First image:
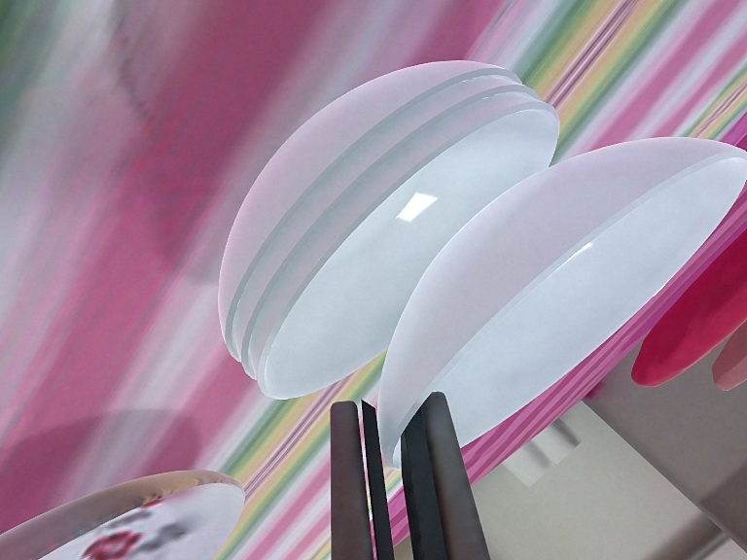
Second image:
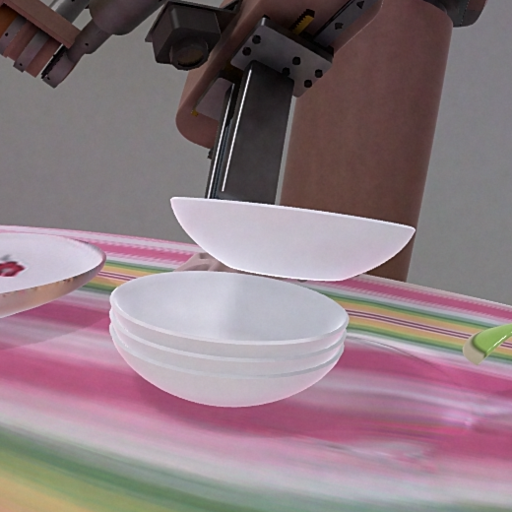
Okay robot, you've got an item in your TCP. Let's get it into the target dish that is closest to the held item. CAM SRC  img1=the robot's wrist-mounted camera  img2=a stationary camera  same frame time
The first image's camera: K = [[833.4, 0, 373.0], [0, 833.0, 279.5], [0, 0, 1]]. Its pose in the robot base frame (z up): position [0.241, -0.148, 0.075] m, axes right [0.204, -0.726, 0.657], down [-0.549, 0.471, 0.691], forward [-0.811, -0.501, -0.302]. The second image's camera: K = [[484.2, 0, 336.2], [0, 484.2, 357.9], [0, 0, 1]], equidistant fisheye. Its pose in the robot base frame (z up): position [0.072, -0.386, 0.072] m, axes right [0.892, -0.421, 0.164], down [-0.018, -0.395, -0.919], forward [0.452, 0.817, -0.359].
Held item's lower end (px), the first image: [497, 246]
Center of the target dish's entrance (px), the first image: [417, 262]
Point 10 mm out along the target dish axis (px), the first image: [451, 298]
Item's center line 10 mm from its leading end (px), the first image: [534, 286]
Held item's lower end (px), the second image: [285, 269]
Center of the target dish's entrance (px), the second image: [230, 299]
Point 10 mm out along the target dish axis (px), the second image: [233, 269]
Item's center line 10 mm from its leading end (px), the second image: [289, 239]
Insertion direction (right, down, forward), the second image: [-0.16, 0.92, 0.36]
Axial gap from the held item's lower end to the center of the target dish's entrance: 0.0116 m
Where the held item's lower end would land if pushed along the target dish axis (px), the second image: [280, 303]
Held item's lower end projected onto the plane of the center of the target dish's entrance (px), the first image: [453, 203]

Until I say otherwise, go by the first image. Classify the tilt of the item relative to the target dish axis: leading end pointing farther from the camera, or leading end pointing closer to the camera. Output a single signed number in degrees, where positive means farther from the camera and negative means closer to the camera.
4

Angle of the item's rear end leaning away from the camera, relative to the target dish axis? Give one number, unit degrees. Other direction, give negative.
-4

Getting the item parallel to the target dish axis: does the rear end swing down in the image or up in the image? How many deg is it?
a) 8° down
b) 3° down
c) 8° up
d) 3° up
d

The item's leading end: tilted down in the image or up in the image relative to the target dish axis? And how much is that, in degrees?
3° up

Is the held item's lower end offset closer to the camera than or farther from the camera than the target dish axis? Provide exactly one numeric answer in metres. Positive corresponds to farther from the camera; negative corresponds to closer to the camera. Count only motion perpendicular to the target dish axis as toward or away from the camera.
-0.0108

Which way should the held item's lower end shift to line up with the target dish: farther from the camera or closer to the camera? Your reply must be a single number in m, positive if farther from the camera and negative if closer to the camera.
0.0108

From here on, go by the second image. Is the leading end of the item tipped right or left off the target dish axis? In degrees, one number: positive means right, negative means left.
0

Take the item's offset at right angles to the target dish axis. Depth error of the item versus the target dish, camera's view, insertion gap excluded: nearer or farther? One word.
farther

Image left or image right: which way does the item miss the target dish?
Image right

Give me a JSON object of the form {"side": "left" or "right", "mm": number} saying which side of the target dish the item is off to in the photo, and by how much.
{"side": "right", "mm": 16.7}
